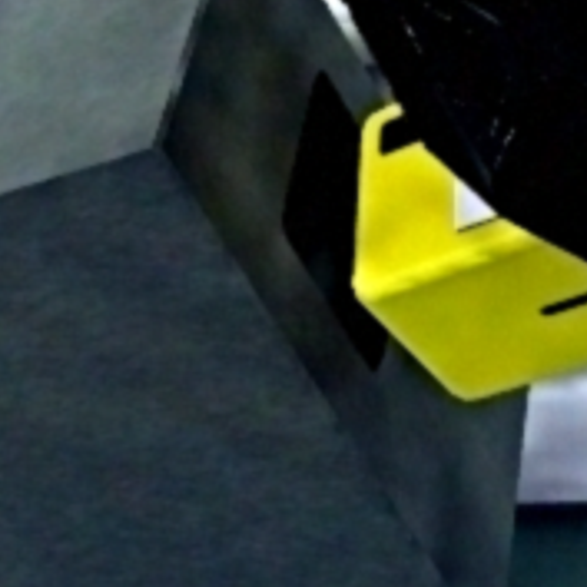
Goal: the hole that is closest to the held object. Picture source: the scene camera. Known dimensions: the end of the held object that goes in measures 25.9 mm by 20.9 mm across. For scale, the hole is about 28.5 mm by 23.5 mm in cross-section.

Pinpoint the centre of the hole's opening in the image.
[348, 219]

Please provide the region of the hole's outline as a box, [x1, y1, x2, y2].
[278, 61, 410, 383]

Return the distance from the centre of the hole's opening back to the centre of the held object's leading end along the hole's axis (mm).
8.4 mm

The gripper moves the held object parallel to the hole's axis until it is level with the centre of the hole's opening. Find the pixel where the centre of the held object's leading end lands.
[329, 278]

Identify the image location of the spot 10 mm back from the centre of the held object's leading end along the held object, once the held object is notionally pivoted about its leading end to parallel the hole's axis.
[501, 236]

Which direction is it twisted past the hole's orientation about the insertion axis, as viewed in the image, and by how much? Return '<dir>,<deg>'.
counterclockwise,9

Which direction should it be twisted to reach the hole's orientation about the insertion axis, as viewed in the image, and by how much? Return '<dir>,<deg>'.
clockwise,9

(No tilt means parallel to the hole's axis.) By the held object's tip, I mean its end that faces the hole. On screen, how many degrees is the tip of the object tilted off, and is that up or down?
5°, down

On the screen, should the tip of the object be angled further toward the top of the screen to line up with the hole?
Yes

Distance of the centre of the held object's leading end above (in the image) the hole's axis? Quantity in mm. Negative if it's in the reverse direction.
-5.7

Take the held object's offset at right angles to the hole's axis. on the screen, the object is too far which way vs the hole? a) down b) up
a

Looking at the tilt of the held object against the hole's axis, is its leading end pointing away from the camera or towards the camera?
Away

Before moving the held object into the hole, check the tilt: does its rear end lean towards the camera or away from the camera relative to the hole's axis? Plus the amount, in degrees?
Towards, 4°

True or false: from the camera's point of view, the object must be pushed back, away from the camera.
True

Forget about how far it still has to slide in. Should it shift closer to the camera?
No
